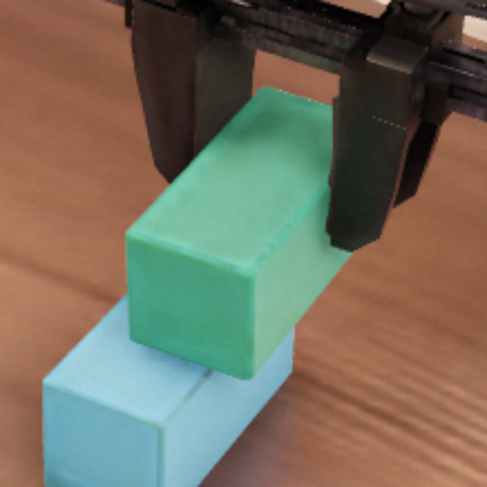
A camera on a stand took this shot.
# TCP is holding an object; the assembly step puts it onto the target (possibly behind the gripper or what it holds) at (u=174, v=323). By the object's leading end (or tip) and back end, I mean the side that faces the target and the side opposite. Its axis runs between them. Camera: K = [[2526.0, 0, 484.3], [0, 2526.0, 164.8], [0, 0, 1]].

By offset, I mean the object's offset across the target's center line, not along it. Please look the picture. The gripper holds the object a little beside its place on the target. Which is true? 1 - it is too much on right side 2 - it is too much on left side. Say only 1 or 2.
1

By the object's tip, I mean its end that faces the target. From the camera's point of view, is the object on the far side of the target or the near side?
The far side

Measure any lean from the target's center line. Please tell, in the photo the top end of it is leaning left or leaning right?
left

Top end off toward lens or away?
toward

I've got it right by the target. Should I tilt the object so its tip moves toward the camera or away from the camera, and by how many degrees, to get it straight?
Tip toward the camera, 2°
